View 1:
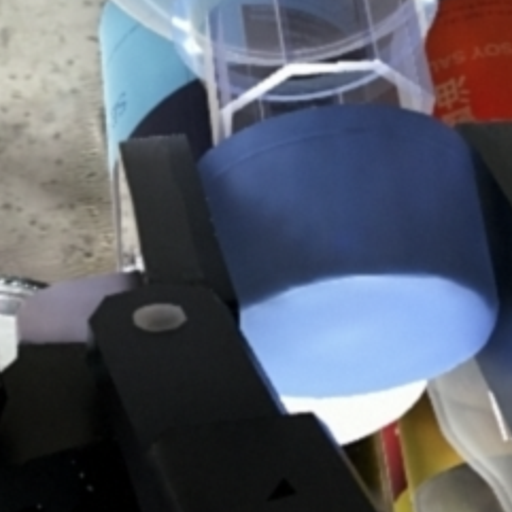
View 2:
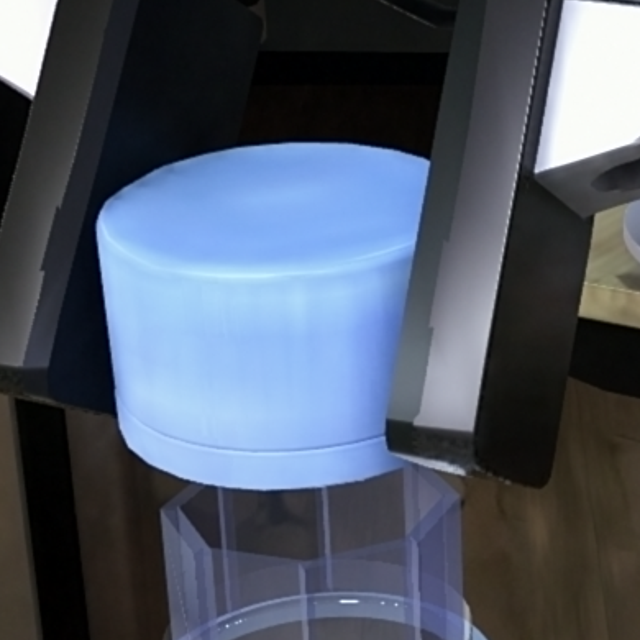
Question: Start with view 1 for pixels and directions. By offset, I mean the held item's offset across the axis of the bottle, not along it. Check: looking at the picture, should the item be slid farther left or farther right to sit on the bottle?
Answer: Farther right

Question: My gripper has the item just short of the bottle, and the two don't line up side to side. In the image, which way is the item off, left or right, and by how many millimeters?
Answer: Left, 1 mm

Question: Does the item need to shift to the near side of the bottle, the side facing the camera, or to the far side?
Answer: far

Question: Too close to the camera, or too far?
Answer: Too close.

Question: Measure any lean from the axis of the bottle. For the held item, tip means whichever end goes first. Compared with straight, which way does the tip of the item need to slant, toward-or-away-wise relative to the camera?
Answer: Away from the camera

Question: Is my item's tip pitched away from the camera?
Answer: No.
